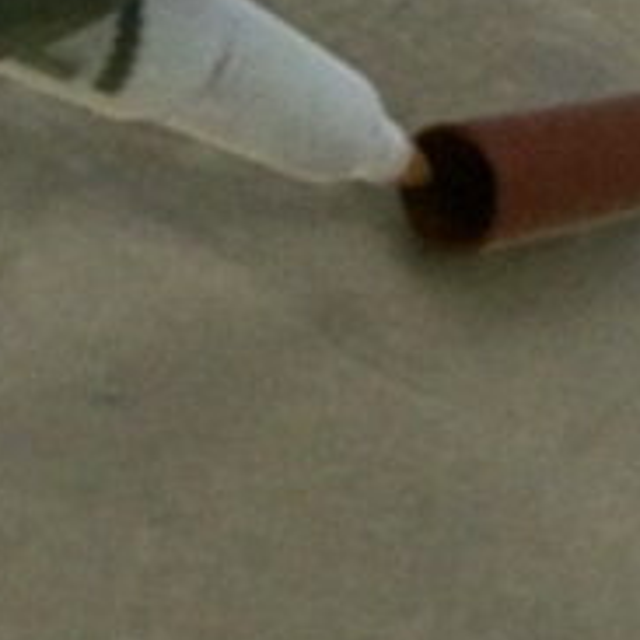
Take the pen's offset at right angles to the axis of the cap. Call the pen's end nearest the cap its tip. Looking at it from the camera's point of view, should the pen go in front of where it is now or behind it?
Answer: behind

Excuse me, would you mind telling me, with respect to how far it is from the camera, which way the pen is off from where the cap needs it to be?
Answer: Too near the camera

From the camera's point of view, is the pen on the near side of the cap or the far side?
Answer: The near side.

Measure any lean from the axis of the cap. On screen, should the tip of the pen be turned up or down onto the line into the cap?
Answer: up

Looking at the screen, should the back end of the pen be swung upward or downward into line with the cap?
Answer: downward

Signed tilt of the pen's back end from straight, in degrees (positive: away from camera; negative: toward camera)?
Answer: -19°

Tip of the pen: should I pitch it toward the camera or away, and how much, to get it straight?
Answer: Toward, 19°

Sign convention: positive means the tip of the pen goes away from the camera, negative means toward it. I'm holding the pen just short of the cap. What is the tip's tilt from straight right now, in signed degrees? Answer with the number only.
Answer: 19

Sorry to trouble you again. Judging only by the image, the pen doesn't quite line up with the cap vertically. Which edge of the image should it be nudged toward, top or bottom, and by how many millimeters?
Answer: Bottom, 1.5 mm

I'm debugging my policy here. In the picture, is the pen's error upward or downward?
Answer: Upward

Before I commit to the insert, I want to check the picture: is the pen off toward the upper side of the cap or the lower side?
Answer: It's off toward the upper side in the picture.
